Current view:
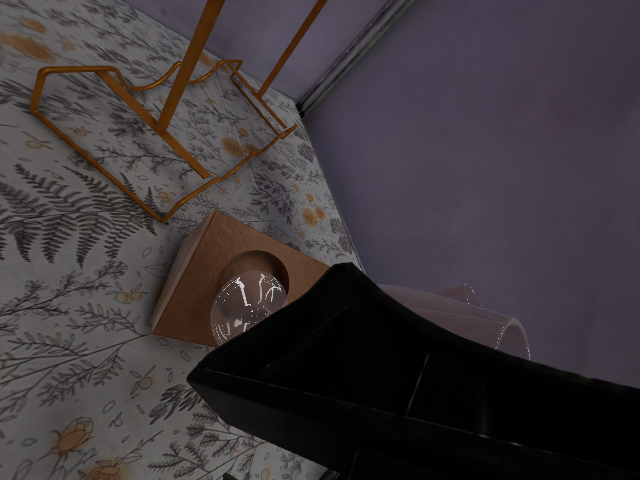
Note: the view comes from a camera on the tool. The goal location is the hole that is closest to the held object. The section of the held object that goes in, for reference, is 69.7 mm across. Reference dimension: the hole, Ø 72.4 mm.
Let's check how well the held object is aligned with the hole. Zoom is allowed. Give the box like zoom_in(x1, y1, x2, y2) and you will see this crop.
zoom_in(140, 160, 350, 370)
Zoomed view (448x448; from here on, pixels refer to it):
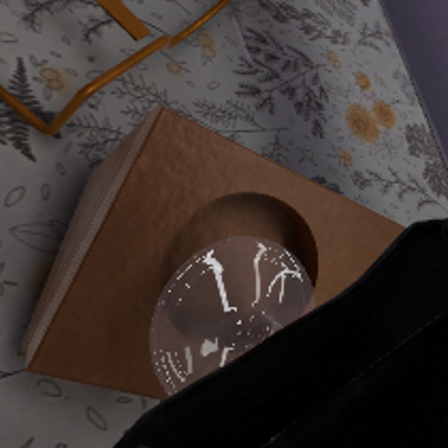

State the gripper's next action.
Swing the held object's rear end 8° to the left and 4° toward the bottom of the picture, pivoting on its leading end. Move the held object 11 mm to the right and 14 mm toward the top of the picture. Then slide it straight in.
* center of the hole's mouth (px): (245, 272)
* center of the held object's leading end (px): (240, 323)
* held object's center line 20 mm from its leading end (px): (264, 333)
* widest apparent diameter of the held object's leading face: 188 px
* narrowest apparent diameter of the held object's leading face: 155 px
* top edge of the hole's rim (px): (244, 192)
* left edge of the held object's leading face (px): (148, 343)
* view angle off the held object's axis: 28°
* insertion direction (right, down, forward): [-0.54, -0.03, 0.84]
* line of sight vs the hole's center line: 22°

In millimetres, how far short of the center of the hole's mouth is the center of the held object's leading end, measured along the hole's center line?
Hard to tell from this far: about 12 to 38 mm. A closer look would help.
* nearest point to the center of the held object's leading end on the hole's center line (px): (265, 285)
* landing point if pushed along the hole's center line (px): (221, 307)
